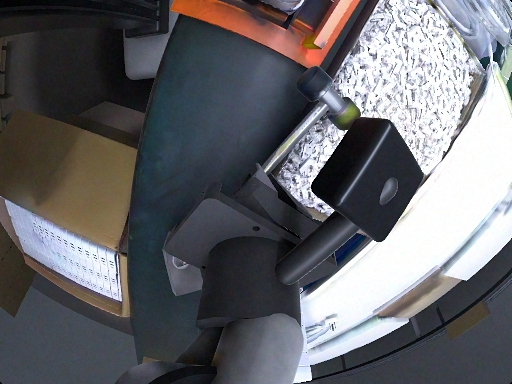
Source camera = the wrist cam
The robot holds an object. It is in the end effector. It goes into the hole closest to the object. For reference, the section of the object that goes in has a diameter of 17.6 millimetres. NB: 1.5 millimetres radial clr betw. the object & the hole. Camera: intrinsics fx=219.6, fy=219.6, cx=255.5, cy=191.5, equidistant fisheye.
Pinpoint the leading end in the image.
[183, 261]
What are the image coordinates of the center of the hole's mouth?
[181, 260]
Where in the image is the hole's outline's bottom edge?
[181, 267]
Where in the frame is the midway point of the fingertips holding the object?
[258, 171]
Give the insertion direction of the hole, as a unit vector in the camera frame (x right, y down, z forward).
[-0.53, 0.19, 0.83]
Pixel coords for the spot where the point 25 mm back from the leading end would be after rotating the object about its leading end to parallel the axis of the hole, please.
[188, 264]
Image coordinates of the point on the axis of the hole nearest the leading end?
[183, 261]
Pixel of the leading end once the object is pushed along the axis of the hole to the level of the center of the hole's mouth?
[181, 260]
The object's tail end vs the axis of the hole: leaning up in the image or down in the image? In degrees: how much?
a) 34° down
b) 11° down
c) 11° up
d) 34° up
d
